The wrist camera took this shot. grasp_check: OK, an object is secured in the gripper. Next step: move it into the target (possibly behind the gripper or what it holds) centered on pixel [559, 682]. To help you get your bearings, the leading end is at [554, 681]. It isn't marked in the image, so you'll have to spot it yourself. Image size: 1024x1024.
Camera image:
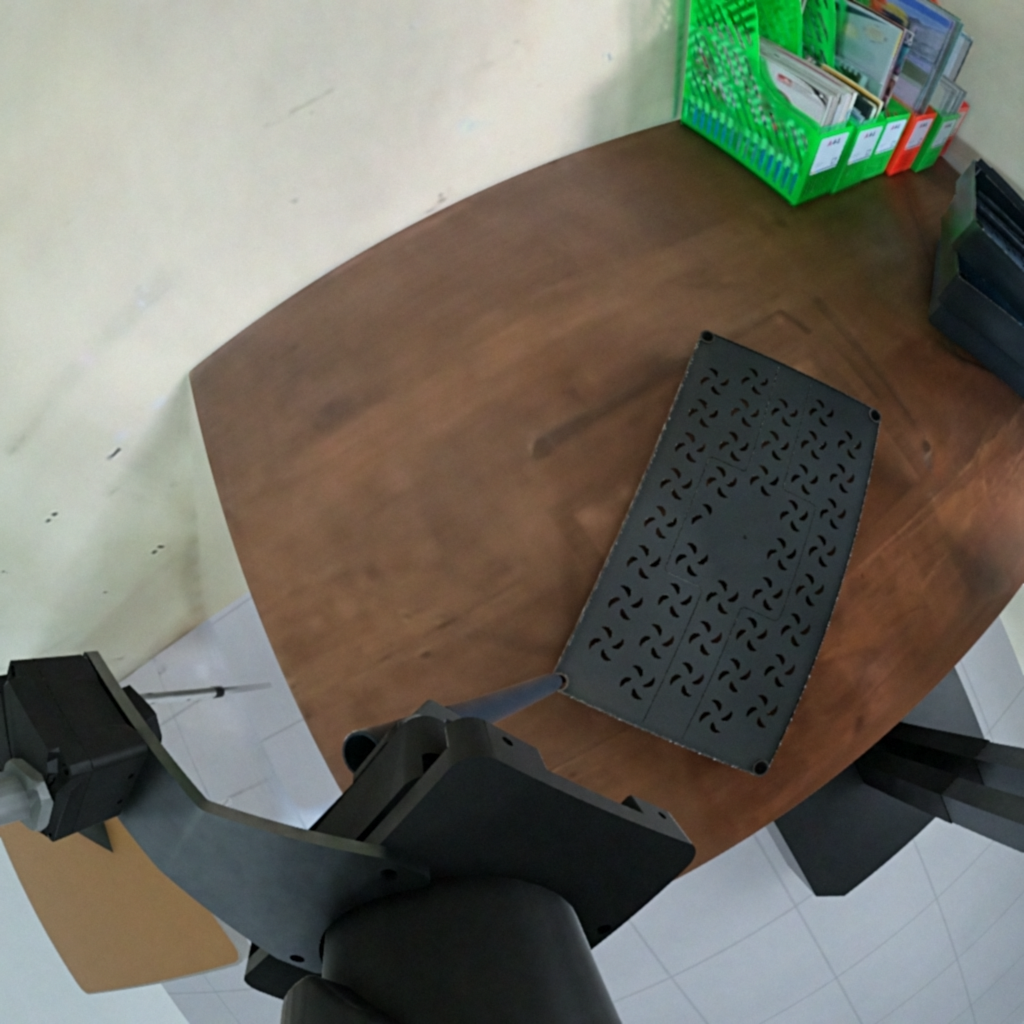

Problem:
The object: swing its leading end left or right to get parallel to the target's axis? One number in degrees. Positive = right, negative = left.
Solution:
-8.7
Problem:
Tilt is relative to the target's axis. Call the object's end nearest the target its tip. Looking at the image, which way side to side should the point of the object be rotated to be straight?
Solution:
Left
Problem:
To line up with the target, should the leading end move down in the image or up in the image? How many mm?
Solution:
down, 3.4 mm
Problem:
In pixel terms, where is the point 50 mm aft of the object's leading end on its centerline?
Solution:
[540, 687]
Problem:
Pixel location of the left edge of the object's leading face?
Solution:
[546, 681]
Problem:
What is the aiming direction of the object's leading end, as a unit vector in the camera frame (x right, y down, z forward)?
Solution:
[0.29, 0.23, 0.93]
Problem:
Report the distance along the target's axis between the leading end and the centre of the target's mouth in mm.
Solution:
Unclear when looking along the axis: roughly 22 to 68 mm. A look from the side would settle it.
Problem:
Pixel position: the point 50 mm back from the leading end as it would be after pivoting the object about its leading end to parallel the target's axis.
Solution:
[550, 687]
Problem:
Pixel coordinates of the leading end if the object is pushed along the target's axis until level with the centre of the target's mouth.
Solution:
[556, 678]
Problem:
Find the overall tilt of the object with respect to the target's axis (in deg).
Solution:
8.7 degrees
